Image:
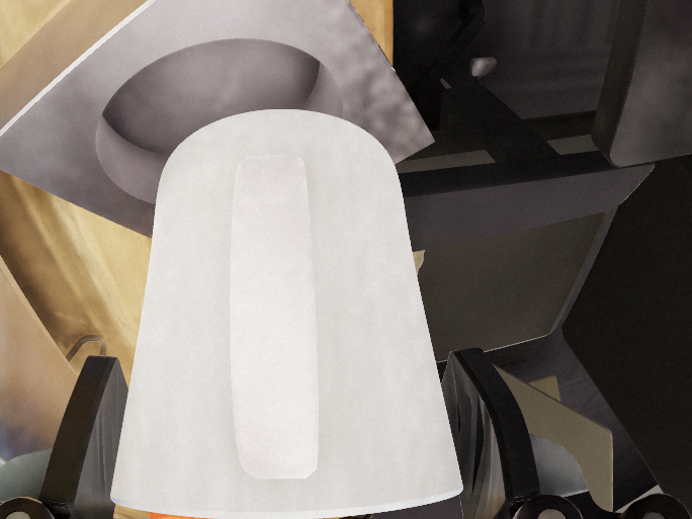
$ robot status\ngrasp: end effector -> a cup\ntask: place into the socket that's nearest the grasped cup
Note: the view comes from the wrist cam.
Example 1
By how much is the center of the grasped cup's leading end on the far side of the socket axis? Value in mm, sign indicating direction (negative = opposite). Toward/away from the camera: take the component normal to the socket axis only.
12.9
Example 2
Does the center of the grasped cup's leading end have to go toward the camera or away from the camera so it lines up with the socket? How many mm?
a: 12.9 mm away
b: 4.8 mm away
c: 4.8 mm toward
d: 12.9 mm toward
d
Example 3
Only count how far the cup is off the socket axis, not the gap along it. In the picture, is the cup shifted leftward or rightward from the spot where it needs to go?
It's shifted rightward.
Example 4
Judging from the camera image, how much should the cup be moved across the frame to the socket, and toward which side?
11.3 mm toward the left
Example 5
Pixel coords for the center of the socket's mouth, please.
(223, 138)
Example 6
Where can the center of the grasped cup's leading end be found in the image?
(278, 181)
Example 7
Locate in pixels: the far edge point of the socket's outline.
(244, 202)
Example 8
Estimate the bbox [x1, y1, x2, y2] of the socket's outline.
[96, 38, 343, 208]
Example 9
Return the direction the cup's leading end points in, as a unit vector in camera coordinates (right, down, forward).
[-0.01, -0.82, 0.58]
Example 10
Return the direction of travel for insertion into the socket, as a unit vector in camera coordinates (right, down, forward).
[-0.23, -0.79, 0.57]
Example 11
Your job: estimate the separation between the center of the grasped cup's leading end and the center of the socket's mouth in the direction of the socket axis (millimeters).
9.3 mm
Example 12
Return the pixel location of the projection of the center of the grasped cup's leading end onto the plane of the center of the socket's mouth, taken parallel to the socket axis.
(270, 155)
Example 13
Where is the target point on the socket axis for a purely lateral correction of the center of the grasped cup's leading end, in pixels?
(229, 166)
